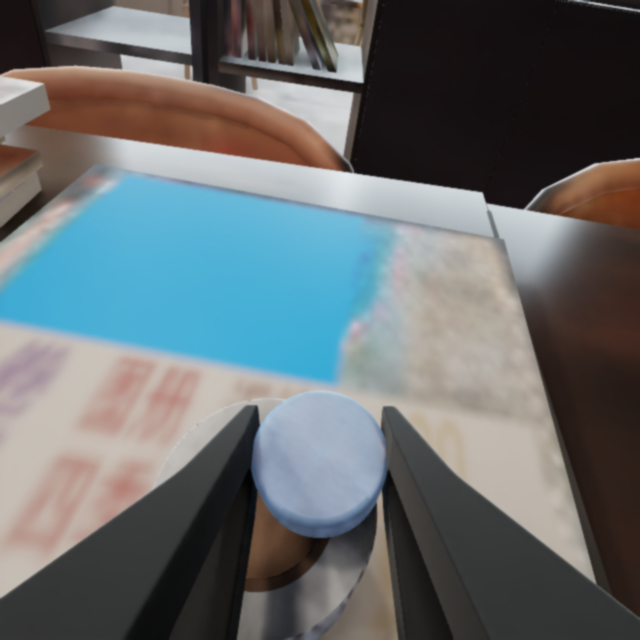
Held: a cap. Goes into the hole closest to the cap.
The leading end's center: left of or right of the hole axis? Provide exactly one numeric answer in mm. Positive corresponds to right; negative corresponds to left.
+14.9

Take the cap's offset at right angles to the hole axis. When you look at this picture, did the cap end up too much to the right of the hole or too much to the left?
right
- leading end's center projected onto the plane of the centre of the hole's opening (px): (320, 475)
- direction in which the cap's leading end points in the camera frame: [0.01, 0.52, 0.85]

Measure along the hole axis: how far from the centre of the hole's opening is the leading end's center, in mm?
Unclear from nearly end-on: roughly 0 to 12 mm. A side view would settle it.
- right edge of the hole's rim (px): (324, 506)
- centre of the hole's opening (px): (261, 506)
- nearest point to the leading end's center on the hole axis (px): (258, 502)
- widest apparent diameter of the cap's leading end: 127 px
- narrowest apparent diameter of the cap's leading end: 124 px
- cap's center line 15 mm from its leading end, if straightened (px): (318, 454)

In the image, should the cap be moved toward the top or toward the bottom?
Bottom

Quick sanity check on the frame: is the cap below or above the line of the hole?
Above

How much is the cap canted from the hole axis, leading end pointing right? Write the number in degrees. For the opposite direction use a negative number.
-1.1
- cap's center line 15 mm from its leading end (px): (319, 453)
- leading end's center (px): (320, 470)
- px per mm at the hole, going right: 4.0
